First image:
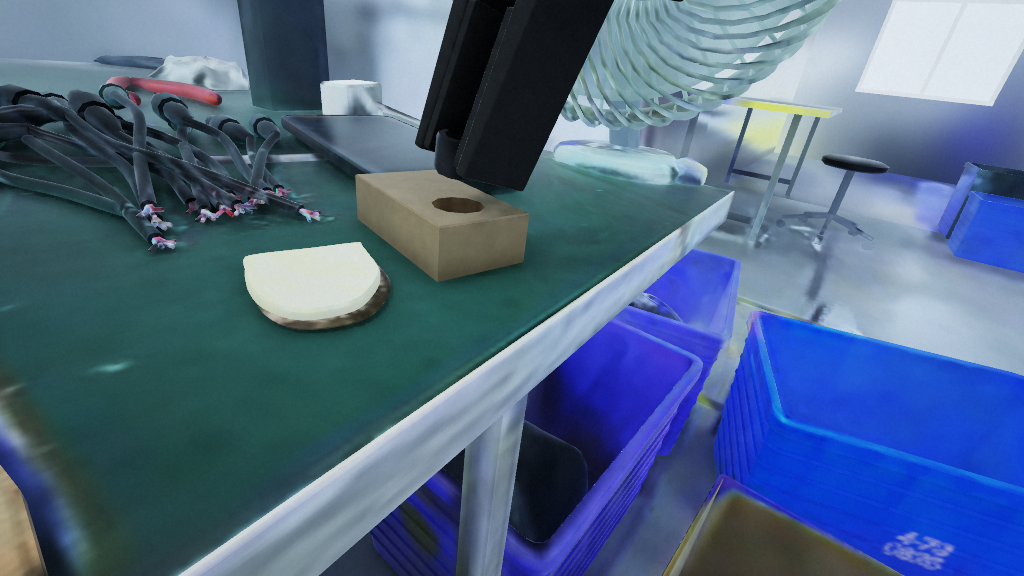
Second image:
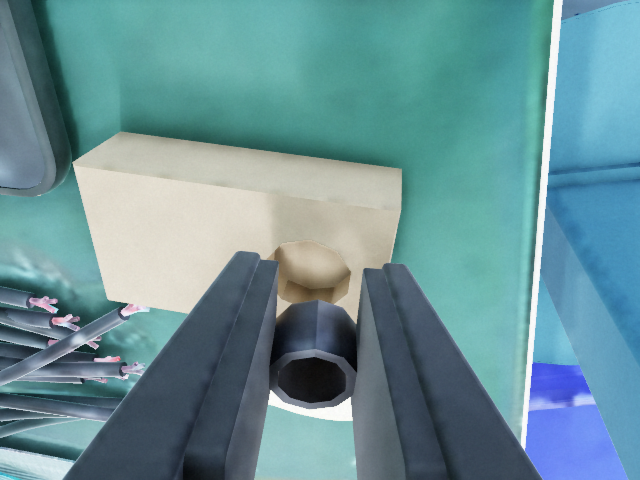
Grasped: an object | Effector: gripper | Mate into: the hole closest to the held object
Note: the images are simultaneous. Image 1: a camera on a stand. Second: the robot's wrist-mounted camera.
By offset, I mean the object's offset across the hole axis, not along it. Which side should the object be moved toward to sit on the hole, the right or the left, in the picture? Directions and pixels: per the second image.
left
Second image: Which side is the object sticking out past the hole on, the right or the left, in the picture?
right
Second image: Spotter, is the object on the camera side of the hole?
No
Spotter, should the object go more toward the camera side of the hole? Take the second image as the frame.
Yes
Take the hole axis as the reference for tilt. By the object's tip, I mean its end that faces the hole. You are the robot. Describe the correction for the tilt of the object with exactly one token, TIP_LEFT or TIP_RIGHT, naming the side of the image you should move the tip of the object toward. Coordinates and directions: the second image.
TIP_RIGHT
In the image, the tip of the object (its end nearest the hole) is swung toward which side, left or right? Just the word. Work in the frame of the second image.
left
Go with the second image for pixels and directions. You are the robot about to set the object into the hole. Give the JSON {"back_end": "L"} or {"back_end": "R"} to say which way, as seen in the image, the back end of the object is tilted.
{"back_end": "R"}
